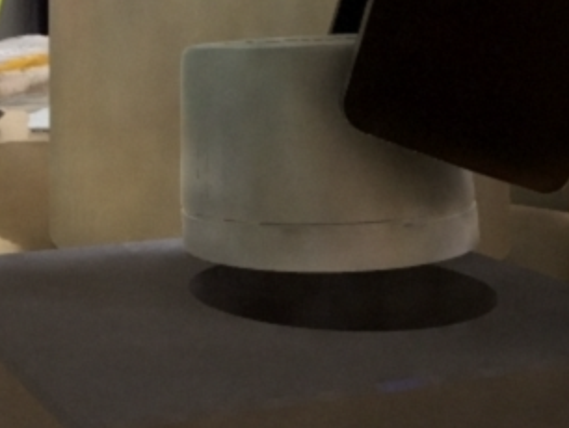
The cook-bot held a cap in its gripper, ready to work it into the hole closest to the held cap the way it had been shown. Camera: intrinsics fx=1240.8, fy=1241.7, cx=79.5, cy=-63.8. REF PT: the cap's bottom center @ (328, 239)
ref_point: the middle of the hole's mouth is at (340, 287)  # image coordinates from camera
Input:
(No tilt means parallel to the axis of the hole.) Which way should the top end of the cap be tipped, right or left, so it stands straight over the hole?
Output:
It should be tipped right.

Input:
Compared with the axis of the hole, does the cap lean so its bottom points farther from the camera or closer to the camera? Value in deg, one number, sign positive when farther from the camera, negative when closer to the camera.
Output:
-1

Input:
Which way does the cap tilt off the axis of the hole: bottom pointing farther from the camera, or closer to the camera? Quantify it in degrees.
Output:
1 degree closer
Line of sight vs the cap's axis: 79 degrees
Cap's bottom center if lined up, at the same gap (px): (339, 239)
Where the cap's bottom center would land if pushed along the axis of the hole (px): (329, 287)
